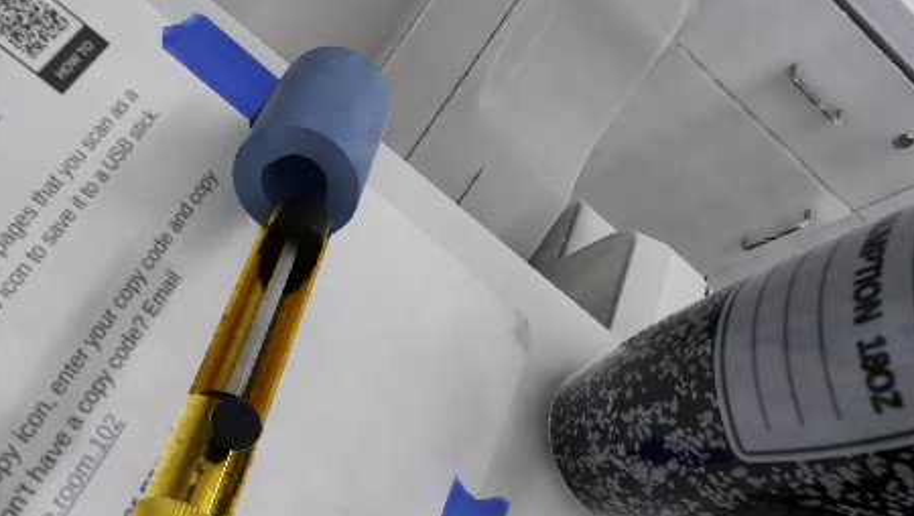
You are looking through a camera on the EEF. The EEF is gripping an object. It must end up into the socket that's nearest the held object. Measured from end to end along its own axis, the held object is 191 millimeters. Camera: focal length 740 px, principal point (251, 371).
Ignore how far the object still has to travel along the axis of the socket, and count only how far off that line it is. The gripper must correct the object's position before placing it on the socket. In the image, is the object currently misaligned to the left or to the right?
To the right
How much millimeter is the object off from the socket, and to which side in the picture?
5 mm to the right
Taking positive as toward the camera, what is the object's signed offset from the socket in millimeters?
-4 mm
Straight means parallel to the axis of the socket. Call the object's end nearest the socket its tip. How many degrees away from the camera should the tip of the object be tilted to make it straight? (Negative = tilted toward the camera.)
6°
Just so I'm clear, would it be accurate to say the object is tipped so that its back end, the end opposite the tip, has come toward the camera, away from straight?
No
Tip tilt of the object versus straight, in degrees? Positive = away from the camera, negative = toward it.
-6°
